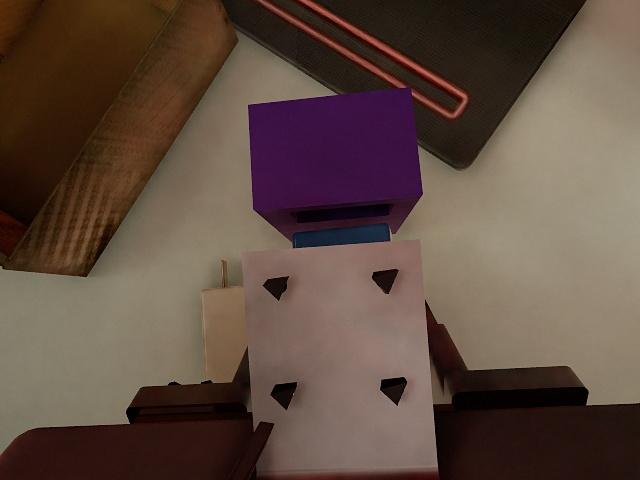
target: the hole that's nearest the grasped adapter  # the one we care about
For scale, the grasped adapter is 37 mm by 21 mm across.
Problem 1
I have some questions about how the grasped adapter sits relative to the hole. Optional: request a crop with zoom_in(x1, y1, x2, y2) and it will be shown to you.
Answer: zoom_in(250, 130, 460, 340)
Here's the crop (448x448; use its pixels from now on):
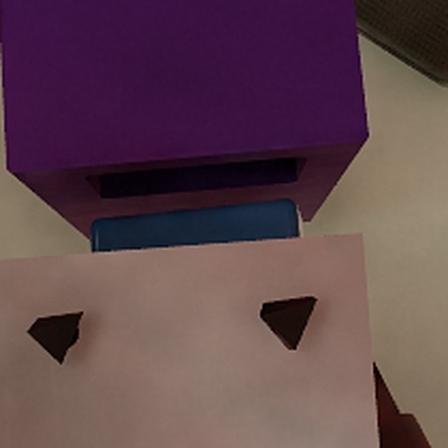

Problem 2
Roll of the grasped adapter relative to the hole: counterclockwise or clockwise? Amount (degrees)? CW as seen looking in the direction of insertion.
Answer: counterclockwise, 8°

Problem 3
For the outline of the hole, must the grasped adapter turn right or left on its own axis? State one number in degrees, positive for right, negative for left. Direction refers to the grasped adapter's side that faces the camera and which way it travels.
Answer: +8

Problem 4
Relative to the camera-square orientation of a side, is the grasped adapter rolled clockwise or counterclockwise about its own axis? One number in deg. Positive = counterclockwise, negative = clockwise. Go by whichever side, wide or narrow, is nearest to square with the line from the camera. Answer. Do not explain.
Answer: +9

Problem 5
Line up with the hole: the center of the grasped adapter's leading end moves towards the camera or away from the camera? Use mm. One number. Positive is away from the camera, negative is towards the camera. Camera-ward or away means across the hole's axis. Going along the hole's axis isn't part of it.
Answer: -0.2

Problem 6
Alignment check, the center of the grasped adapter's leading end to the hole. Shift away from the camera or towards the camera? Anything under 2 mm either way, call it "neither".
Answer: neither

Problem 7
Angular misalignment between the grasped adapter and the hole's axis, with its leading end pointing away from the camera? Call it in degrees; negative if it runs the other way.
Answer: 0

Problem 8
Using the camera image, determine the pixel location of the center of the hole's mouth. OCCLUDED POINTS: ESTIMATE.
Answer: (196, 179)

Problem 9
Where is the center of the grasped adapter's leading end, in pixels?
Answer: (197, 210)

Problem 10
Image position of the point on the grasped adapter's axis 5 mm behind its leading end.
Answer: (199, 236)

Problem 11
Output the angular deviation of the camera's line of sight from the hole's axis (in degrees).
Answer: 78°

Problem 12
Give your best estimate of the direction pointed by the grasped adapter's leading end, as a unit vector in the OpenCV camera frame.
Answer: [-0.07, -0.99, 0.14]

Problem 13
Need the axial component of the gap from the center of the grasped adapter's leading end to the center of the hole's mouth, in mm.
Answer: 5.8 mm

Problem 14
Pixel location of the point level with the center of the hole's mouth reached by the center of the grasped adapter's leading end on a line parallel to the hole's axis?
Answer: (195, 179)

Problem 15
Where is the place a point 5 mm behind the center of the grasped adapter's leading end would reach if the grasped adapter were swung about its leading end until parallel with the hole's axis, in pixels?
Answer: (199, 236)
